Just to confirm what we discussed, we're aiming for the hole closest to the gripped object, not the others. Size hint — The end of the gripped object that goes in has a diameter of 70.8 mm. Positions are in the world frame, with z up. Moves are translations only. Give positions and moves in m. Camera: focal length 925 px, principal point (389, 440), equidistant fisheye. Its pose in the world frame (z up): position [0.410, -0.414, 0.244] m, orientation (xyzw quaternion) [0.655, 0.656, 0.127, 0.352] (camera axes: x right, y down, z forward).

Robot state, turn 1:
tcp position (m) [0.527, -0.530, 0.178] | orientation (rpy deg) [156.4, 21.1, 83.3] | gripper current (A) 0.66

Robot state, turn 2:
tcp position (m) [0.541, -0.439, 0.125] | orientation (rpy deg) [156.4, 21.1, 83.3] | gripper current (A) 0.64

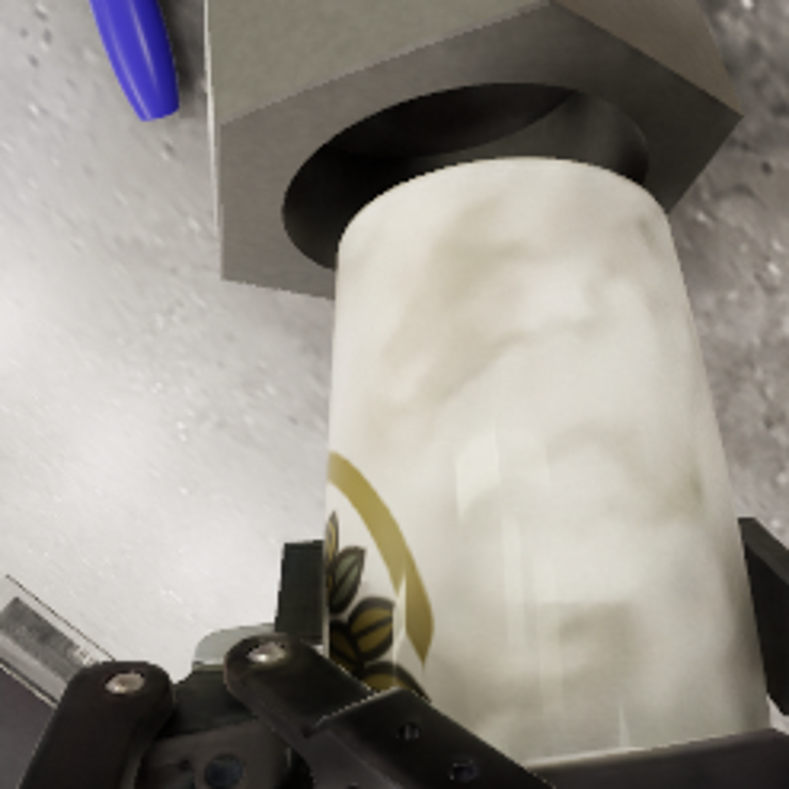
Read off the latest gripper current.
0.64 A
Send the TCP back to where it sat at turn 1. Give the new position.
[0.527, -0.530, 0.178]
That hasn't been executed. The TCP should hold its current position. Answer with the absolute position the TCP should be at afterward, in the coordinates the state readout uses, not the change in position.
[0.541, -0.439, 0.125]
